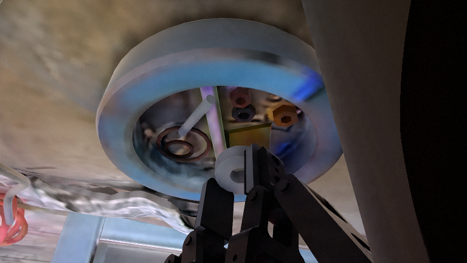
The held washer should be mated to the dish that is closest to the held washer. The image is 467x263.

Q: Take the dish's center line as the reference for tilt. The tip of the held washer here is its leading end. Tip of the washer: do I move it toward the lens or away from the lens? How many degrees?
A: Toward the lens, 15°
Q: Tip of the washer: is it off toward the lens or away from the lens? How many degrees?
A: Away from the lens, 15°
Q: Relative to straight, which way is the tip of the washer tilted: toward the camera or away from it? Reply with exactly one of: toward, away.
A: away
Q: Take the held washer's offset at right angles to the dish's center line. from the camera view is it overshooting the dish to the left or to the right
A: to the right
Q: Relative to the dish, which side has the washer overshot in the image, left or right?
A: Right
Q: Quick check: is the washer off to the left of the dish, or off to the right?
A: It's off to the right.
